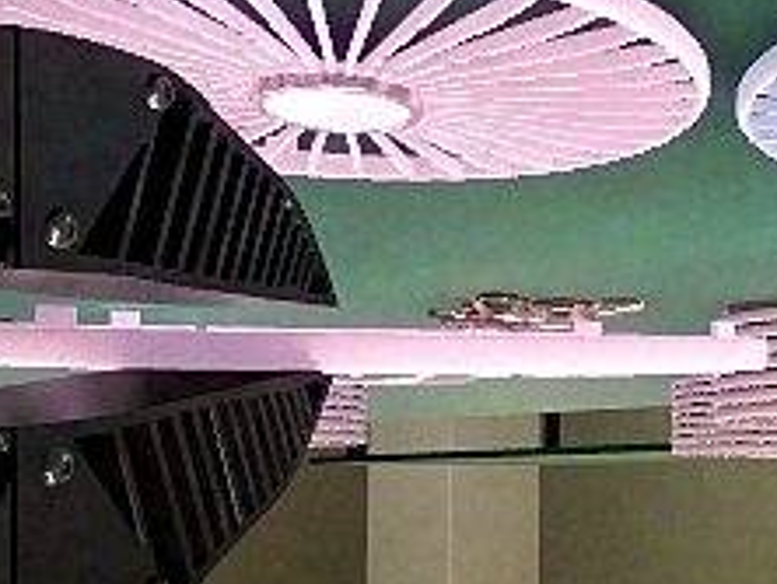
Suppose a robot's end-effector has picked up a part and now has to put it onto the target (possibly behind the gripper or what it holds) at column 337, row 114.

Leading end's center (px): (391, 315)
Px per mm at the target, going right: 5.6
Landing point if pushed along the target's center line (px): (395, 113)
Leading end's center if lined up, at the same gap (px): (332, 316)
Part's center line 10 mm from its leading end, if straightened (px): (390, 368)
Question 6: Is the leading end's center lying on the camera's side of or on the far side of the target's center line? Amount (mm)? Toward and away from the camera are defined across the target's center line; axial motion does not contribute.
Unclear from this view: somewhere between 9.0 mm to the camera's side and 2.0 mm to the far side. A closer look or another angle would help.
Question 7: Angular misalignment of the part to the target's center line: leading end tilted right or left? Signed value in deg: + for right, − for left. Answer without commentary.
0
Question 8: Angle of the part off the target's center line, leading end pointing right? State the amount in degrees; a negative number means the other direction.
0
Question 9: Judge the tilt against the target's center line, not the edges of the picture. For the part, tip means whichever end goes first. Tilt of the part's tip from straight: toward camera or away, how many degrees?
Toward, 7°
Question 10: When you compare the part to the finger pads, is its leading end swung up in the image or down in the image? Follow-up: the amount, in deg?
89 degrees up
